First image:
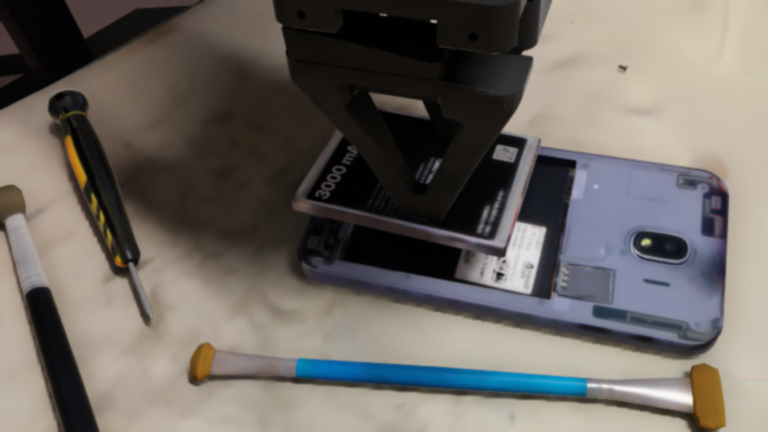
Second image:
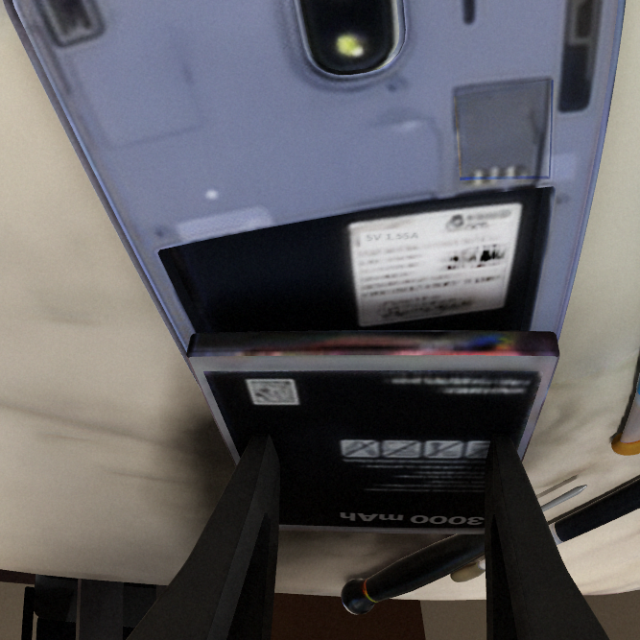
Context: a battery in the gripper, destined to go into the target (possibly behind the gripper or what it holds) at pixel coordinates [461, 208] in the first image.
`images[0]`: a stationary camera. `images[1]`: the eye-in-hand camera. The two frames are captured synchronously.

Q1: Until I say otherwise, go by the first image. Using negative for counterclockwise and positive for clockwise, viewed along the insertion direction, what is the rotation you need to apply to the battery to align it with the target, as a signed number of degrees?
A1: -2°
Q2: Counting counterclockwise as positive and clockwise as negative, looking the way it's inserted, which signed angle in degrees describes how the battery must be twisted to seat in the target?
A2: 2°
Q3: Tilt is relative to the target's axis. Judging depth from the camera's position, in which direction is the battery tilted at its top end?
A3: Away from the camera's position
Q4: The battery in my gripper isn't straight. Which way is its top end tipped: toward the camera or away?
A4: Away from the camera.
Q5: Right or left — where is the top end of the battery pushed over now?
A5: It is pushed over to the right.
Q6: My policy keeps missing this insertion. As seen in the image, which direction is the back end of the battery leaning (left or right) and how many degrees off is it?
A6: Right, 4 degrees
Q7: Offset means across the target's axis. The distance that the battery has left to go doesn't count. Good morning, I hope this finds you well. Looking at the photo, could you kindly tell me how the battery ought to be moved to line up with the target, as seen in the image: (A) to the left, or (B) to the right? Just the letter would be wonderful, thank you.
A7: B
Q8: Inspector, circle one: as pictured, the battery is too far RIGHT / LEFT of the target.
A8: Left
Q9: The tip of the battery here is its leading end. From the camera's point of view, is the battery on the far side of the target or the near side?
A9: The far side
